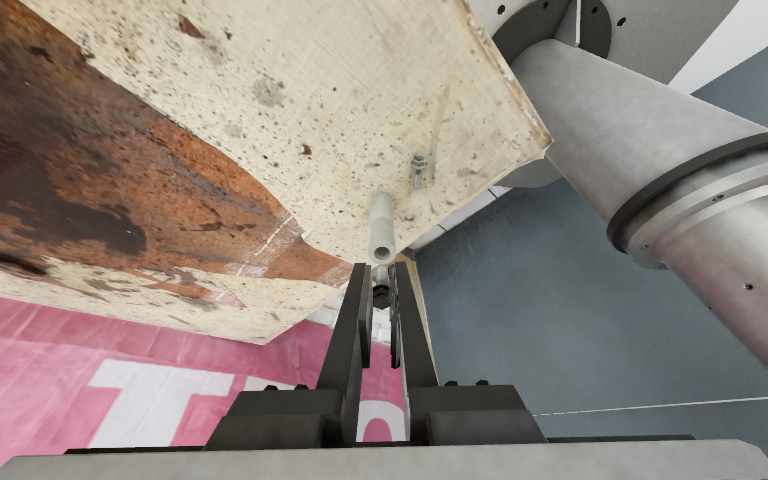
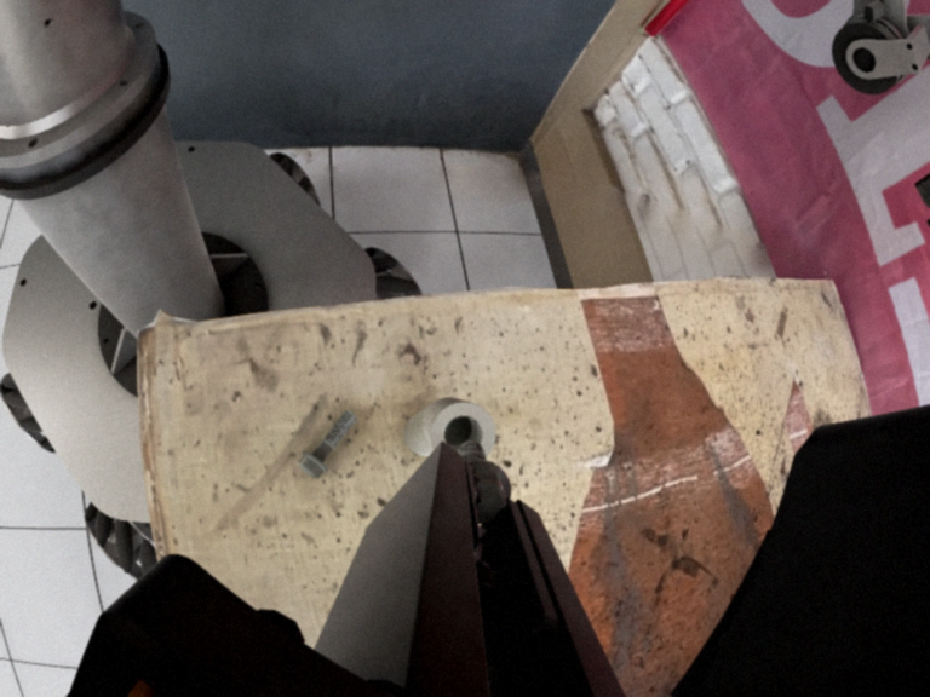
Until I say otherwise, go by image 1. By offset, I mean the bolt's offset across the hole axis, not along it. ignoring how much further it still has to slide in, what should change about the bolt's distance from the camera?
make it farther

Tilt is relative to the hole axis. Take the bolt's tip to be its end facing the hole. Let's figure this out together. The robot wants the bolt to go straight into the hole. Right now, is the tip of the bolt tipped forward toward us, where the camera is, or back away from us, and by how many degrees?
Back away from us, 10 degrees.

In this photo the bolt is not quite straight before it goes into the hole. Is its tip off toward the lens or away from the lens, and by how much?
Away from the lens, 10°
